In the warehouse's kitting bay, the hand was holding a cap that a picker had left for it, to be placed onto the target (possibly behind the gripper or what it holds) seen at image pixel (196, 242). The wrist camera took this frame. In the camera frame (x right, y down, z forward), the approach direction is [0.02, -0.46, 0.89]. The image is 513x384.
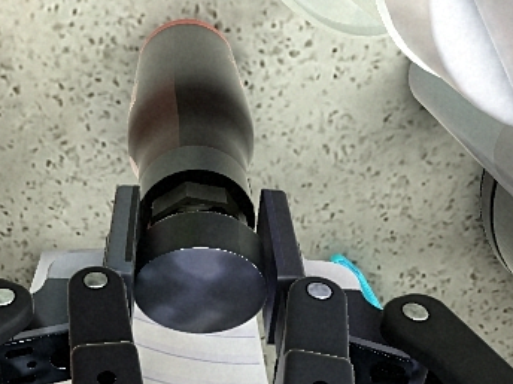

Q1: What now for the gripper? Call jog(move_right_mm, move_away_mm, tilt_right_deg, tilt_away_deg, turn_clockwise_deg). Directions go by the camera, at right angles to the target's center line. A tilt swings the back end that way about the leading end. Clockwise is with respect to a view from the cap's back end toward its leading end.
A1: jog(-0.5, 0.0, 3, -15, 0)
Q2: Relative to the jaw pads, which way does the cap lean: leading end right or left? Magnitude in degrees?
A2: 0 degrees
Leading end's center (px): x=199, y=255
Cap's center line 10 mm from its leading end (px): x=199, y=286
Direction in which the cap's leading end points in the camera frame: [0.04, -0.67, 0.74]
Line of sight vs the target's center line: 31 degrees
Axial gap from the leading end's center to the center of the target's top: 7 mm
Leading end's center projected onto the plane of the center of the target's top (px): x=198, y=242
